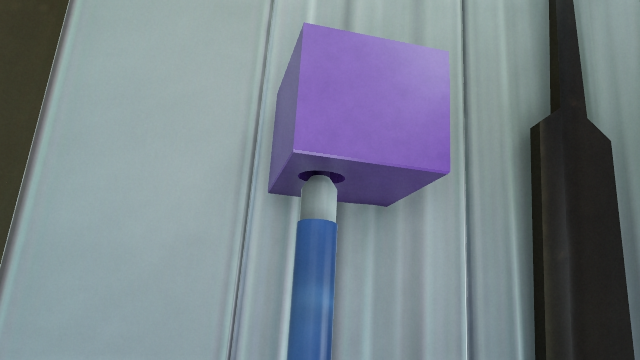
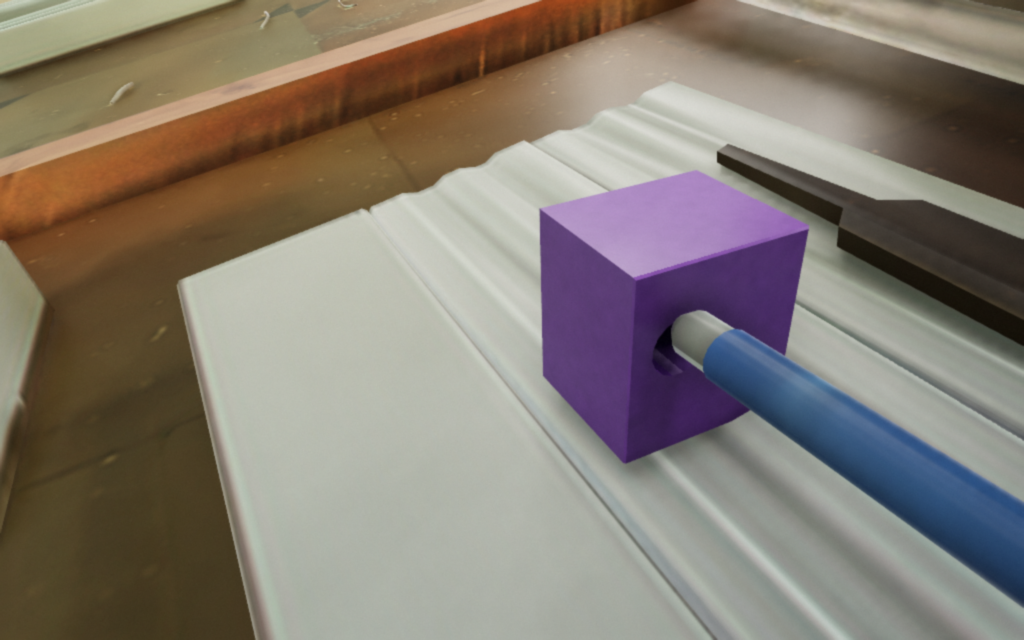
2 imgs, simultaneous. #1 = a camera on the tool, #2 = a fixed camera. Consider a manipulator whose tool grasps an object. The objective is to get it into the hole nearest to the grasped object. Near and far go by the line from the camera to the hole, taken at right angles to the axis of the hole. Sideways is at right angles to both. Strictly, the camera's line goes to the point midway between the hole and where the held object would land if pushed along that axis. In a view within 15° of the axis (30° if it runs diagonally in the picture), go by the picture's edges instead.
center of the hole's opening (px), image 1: [321, 177]
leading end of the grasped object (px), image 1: [320, 178]
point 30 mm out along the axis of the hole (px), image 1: [313, 291]
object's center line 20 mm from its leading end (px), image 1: [315, 256]
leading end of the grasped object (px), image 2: [682, 326]
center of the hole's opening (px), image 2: [680, 346]
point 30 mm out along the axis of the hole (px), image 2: [799, 440]
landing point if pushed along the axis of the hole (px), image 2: [675, 321]
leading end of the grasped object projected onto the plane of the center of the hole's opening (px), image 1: [320, 170]

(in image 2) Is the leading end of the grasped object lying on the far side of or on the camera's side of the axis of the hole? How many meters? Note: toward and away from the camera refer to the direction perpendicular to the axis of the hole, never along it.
0.0056 m to the camera's side

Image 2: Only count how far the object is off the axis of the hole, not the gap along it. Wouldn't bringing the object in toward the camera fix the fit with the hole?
No

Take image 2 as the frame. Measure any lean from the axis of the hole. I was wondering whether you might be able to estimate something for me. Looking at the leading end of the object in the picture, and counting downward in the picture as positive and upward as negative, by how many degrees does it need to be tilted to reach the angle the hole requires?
-2.5°

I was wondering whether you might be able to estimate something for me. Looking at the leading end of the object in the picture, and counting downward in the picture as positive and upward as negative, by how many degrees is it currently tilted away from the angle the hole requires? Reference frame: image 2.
+2.5°

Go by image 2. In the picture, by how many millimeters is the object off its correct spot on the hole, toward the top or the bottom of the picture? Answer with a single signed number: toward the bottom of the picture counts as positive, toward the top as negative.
-3.1 mm

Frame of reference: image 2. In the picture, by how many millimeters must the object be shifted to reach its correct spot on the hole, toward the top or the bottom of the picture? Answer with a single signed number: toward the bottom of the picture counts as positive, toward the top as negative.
+3.1 mm

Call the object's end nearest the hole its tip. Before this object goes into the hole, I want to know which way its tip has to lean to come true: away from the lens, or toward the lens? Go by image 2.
Toward the lens

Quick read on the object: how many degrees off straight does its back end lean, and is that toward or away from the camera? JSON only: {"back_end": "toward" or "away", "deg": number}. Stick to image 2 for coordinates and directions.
{"back_end": "toward", "deg": 3.3}

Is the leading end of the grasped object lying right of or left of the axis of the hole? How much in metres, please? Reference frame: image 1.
0.0004 m left
